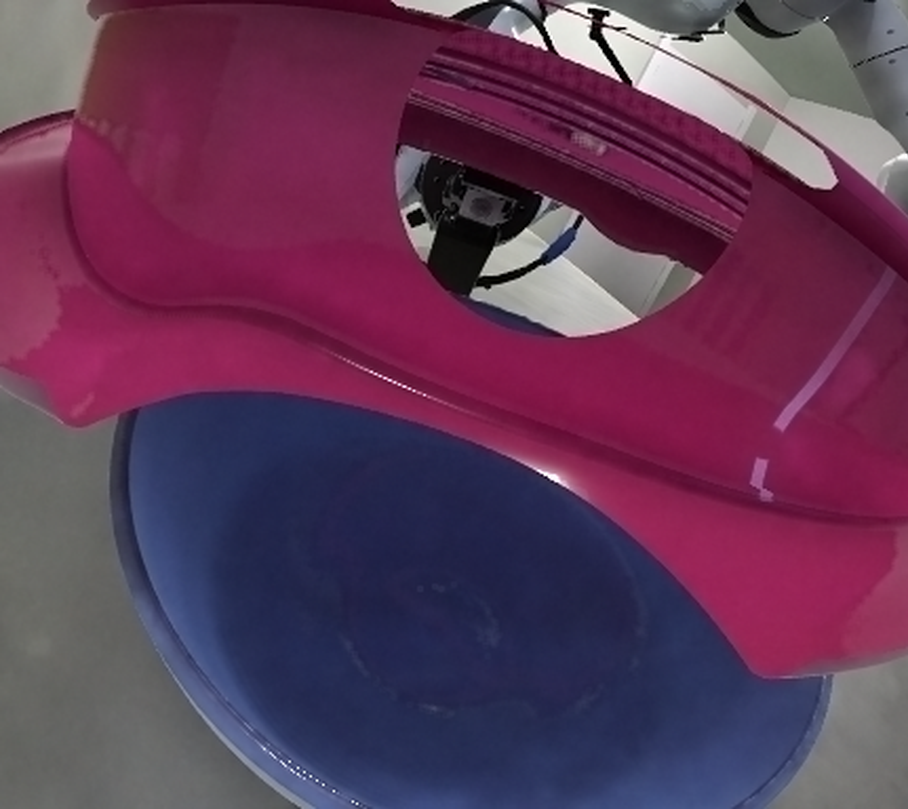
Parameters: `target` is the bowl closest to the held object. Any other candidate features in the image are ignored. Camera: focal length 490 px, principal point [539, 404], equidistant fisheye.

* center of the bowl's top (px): [539, 444]
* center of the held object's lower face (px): [531, 246]
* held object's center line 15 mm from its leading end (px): [563, 176]
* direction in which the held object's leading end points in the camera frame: [-0.40, 0.81, 0.43]
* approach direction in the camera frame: [-0.42, 0.80, 0.43]
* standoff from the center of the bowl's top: 32 mm
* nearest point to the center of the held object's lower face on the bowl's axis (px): [618, 301]
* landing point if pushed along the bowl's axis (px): [470, 380]
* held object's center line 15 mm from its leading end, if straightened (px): [564, 177]
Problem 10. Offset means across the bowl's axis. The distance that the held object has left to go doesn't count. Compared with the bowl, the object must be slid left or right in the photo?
Right
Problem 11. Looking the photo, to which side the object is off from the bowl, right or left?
Left
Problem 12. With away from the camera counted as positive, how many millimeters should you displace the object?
-12 mm
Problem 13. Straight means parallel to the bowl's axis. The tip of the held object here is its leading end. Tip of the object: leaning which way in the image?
Right
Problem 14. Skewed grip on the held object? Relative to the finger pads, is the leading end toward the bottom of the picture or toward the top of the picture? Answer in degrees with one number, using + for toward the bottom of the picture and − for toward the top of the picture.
83
